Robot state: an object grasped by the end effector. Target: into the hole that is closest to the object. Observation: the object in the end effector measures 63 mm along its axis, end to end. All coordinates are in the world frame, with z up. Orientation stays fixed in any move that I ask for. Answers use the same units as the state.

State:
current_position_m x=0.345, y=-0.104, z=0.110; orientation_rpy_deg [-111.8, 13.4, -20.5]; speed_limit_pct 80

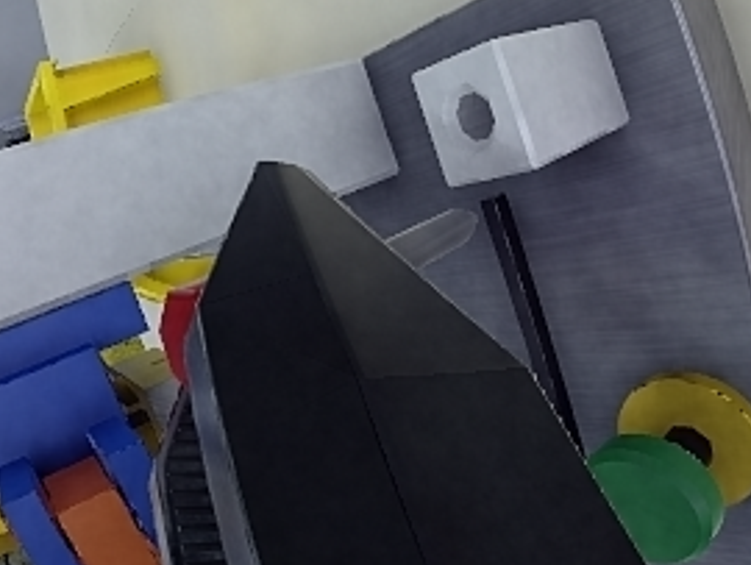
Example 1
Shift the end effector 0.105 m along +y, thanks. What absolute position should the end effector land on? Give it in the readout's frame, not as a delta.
x=0.345, y=0.001, z=0.110
